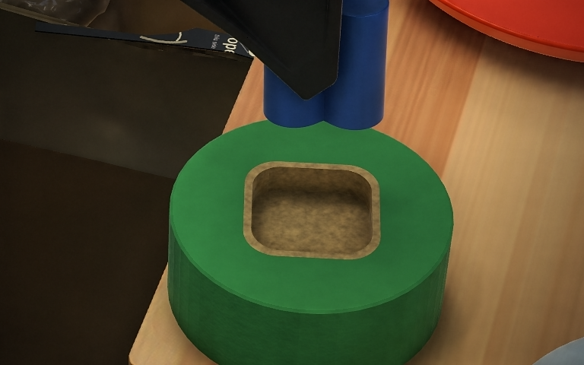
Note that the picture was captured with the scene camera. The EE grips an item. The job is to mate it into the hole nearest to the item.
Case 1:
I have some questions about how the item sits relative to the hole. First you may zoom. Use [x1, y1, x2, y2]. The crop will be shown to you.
[160, 0, 500, 340]
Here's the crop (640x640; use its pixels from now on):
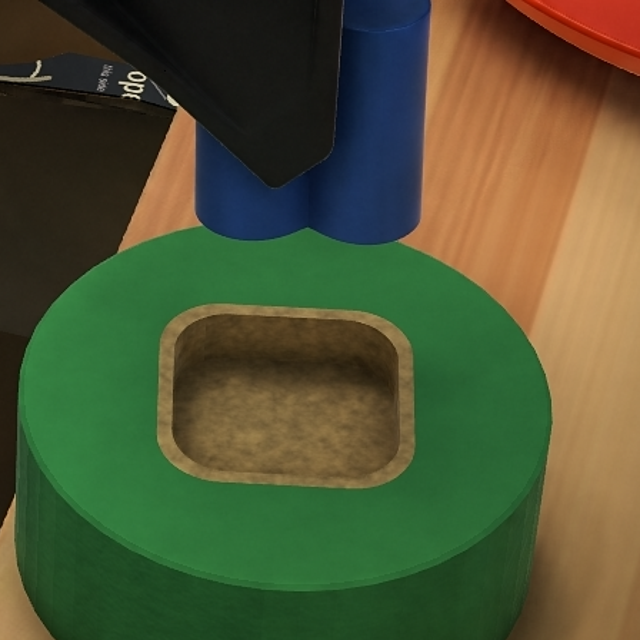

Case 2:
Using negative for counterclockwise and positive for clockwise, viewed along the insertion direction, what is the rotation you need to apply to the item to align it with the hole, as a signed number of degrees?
-1.7°

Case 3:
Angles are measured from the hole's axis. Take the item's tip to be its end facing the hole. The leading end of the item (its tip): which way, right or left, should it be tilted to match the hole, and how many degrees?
Left, 2.7°

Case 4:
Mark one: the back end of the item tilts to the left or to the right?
left

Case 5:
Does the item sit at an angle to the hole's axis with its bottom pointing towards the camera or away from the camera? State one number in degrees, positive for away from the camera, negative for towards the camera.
-8.4

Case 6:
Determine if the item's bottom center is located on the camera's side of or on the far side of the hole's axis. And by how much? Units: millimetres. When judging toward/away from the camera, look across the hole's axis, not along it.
11.5 mm to the far side

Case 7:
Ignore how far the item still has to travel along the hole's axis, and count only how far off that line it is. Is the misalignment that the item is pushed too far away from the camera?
Yes

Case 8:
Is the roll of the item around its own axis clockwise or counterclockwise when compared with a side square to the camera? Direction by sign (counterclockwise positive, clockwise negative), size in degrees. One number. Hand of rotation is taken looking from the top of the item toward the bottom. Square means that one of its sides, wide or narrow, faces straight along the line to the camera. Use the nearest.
-0.7
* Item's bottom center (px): (309, 182)
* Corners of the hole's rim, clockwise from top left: (175, 311), (398, 322), (400, 480), (169, 468)
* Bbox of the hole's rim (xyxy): [169, 311, 400, 480]
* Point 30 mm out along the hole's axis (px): (297, 258)
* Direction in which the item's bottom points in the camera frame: [-0.02, 0.82, 0.57]
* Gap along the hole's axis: 36.4 mm
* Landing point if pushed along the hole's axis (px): (295, 347)
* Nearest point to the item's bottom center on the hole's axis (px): (299, 228)
